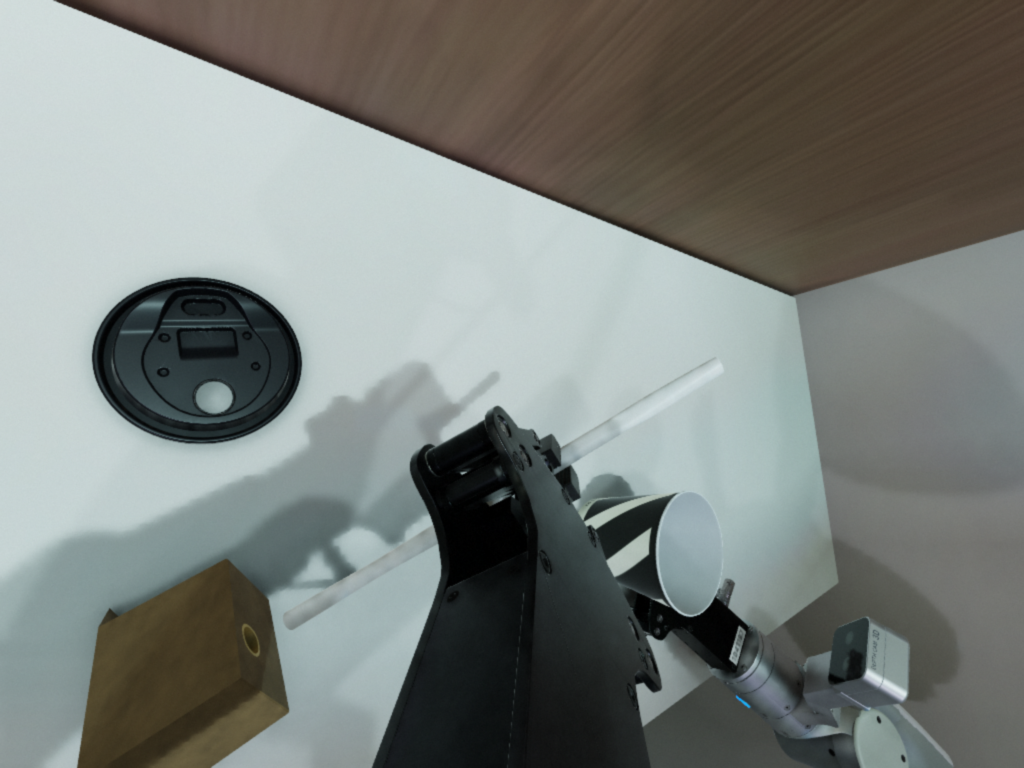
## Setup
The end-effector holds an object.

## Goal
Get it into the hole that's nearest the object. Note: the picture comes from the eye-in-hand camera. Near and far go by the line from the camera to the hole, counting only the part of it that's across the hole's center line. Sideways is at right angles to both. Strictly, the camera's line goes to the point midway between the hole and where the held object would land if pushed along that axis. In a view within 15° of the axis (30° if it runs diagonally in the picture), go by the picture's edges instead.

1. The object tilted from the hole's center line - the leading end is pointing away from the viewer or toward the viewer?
away
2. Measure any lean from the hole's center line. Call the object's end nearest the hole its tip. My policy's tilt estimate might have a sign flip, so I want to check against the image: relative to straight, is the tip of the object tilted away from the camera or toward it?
The tip is tilted away from the camera.
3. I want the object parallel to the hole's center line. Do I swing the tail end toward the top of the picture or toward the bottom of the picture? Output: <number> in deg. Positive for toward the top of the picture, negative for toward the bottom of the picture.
1
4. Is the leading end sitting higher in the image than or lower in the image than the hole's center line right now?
lower
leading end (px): [289, 620]
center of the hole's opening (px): [251, 639]
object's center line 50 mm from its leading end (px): [391, 560]
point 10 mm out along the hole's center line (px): [276, 624]
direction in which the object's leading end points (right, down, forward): [-0.86, 0.52, 0.02]
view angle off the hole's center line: 73°
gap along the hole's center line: 1.49 cm
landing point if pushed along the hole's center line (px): [252, 644]
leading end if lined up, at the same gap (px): [288, 616]
